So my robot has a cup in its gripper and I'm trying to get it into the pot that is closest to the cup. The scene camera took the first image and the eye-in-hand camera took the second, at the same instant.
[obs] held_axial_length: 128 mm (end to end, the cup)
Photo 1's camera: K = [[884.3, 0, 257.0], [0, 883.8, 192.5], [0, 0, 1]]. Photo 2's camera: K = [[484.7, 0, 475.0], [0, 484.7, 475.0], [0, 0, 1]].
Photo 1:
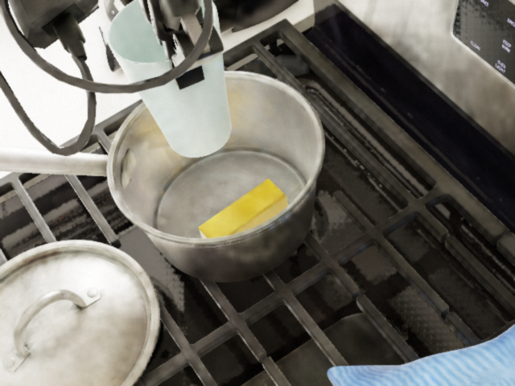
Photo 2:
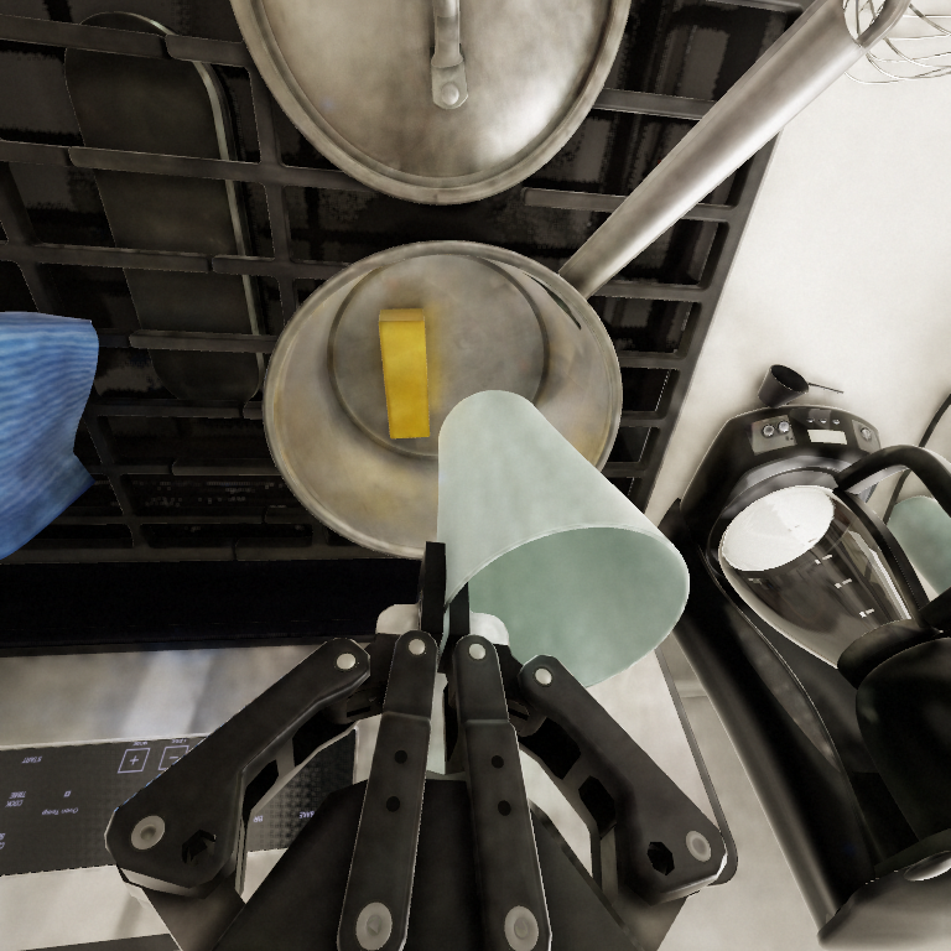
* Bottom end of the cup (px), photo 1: (200, 134)
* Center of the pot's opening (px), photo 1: (214, 151)
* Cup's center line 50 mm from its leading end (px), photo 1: (186, 94)
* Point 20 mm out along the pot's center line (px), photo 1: (210, 136)
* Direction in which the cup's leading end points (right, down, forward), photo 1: [0.19, 0.62, 0.76]
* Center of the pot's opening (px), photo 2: (449, 433)
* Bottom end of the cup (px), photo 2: (490, 436)
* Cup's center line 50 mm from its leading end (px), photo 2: (511, 489)
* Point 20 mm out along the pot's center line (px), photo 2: (452, 453)
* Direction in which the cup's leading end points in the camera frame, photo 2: [-0.17, -0.56, 0.81]
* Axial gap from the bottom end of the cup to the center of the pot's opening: 3 mm
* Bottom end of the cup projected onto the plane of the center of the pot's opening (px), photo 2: (489, 433)
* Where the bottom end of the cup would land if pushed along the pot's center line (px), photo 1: (201, 136)
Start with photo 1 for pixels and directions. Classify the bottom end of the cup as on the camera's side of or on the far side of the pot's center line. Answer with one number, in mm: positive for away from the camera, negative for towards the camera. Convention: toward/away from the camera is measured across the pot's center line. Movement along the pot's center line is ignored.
21
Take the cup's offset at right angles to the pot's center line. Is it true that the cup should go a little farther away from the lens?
No
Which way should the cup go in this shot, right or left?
It should go right.
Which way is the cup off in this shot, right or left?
It's off to the left.
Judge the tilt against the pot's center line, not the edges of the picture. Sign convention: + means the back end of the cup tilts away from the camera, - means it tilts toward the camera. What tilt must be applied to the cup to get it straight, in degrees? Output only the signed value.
-3
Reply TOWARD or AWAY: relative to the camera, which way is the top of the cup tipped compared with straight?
AWAY
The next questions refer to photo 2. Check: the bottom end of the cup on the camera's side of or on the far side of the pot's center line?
Far side
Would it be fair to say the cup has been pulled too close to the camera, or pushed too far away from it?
pushed
